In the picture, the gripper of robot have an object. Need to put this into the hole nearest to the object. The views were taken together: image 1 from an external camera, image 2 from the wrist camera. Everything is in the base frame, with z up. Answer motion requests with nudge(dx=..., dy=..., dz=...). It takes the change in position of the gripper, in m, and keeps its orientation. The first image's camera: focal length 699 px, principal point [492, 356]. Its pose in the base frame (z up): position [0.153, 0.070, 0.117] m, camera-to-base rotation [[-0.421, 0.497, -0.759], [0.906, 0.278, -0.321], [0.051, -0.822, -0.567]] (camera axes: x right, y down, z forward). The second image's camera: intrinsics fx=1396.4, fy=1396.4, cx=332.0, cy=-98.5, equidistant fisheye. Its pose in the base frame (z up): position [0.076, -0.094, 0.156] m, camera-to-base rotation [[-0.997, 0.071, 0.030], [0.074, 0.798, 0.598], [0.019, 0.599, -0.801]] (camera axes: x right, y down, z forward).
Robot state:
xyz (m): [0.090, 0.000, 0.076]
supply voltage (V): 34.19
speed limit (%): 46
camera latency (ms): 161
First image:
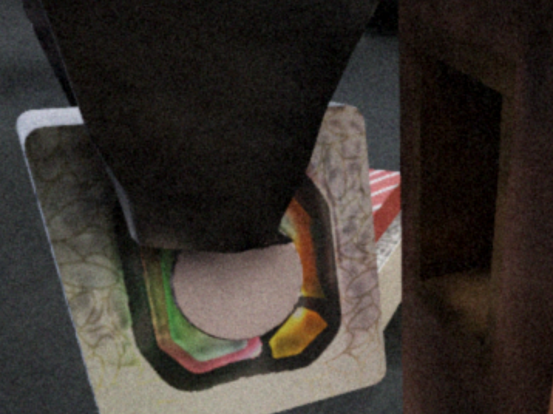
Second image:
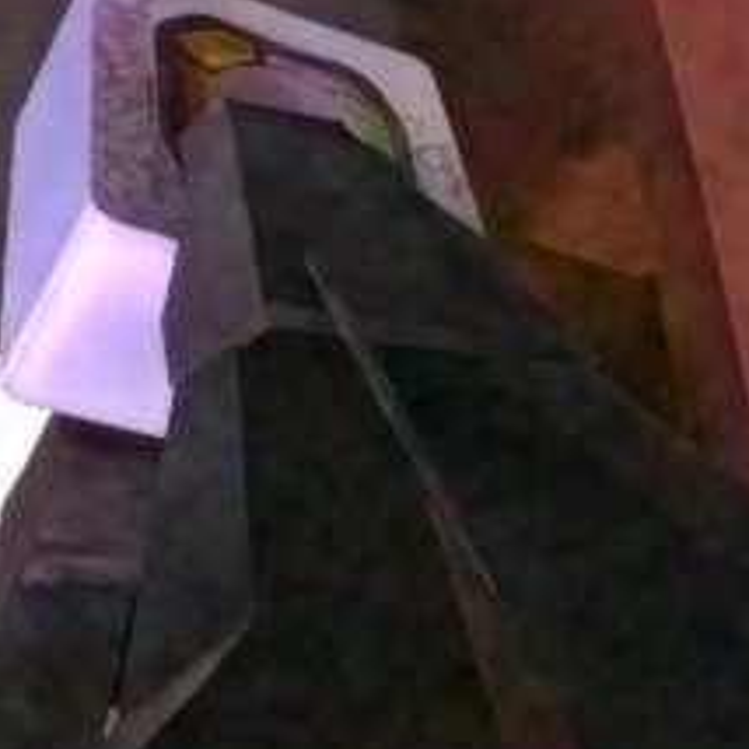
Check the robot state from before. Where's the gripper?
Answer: [0.090, 0.000, 0.076]

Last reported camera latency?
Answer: 161 ms

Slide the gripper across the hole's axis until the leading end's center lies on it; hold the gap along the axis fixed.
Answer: nudge(dx=-0.001, dy=-0.001, dz=0.002)
